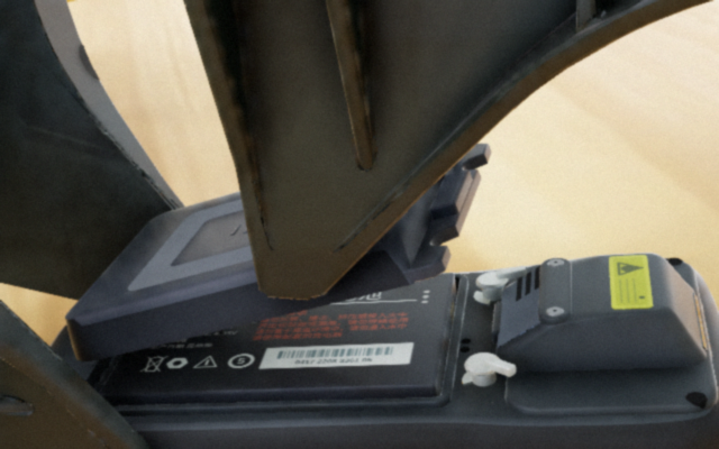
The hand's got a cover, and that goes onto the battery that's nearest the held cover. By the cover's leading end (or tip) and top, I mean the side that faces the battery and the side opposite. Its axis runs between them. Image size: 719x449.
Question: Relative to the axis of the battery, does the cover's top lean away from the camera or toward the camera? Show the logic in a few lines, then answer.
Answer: If it were straight, the cover would be seen about 65° from end-on
It's seen about 70° from end-on
Its top leans 70 - 65 = 5° away from the camera, so its leading end points toward the camera
Final answer: Away

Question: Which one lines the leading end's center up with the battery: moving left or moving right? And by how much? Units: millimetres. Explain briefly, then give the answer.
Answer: Leading end at [278, 257], battery at [284, 328]
Gap along the axis ≈ 18.4 mm
Pushed straight on, it lands at [292, 330]
Its miss has a component of 7.7 px right
Scale that way ≈ 4.46 px/mm
Offset = 7.7 / 4.46 = 1.7 mm
Final answer: Left, 1.7 mm

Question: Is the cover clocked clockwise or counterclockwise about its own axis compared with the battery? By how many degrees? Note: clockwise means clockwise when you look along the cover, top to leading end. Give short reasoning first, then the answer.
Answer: Across its leading end, its midline runs from [108, 301] to [471, 207]
Matched to the battery, that would run from [101, 311] to [474, 197]
So it's rolled about 6° clockwise
Final answer: Clockwise, 6°

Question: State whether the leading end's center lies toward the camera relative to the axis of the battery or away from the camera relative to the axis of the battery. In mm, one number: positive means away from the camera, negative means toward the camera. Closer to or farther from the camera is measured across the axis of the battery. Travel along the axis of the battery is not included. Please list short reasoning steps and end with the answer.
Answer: Leading end at [278, 257], battery at [284, 328]
Gap along the axis ≈ 18.4 mm
Pushed straight on, it lands at [292, 330]
Its miss has a component of 3.3 px toward the camera
Scale that way ≈ 2.12 px/mm
Offset = 3.3 / 2.12 = 1.6 mm
Final answer: -1.6

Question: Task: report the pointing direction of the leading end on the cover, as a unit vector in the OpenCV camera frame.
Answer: [0.37, 0.87, 0.34]

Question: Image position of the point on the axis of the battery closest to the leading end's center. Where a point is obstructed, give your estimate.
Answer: [270, 255]
